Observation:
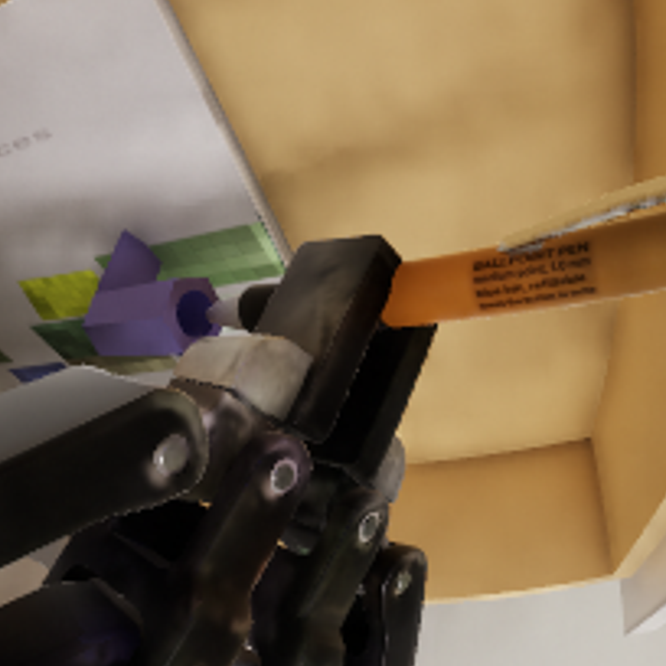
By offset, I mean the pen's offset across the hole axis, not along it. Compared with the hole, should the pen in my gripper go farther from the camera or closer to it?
It should go farther from the camera.
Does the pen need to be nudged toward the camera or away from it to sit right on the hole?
Away from it
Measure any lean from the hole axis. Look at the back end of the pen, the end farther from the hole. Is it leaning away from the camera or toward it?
Toward it
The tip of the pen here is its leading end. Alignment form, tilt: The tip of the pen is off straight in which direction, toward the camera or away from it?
The tip is off straight by 4° away from the camera.
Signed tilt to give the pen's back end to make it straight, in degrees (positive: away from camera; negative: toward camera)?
+4°
